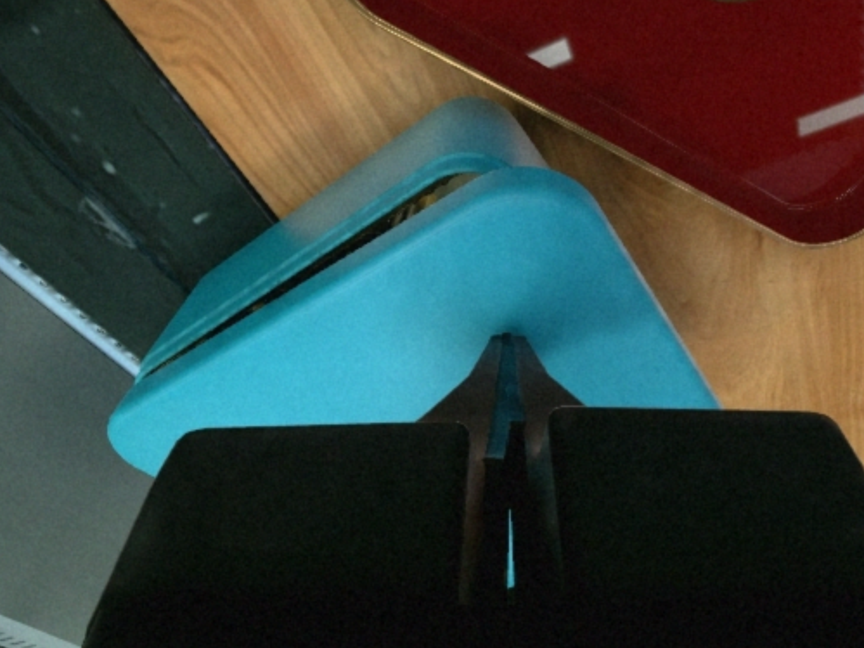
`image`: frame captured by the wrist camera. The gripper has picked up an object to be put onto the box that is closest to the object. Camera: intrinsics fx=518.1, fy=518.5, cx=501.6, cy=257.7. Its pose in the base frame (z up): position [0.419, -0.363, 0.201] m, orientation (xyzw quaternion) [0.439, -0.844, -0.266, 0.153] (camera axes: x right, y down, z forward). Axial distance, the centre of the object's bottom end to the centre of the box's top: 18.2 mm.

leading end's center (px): (463, 445)
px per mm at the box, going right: 2.4
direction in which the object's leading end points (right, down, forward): [-0.03, -0.59, 0.81]
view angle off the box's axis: 53.2°
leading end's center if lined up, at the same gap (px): (431, 458)
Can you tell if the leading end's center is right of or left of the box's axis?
right
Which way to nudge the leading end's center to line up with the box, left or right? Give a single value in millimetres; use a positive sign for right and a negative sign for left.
-12.2
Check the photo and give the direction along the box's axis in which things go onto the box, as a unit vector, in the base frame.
[0.00, 0.00, -1.00]
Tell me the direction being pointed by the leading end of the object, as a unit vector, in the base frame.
[0.01, 0.00, -1.00]
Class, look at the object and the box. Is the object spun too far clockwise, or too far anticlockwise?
clockwise
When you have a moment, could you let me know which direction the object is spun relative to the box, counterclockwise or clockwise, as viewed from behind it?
Clockwise
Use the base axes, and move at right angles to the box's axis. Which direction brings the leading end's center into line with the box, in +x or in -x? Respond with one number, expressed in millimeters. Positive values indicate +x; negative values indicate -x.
0.9
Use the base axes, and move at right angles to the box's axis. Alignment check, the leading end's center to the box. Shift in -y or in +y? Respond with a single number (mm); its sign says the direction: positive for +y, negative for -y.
15.3
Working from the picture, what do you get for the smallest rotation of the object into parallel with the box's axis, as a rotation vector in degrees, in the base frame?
[0, 1, 0]
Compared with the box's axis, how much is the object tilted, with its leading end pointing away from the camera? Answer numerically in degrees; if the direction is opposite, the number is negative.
-0.3
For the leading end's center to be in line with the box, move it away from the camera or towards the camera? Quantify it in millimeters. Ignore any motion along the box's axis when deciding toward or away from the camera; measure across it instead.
9.2 mm away
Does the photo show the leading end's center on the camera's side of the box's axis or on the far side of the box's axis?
camera's side
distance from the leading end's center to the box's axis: 15.3 mm
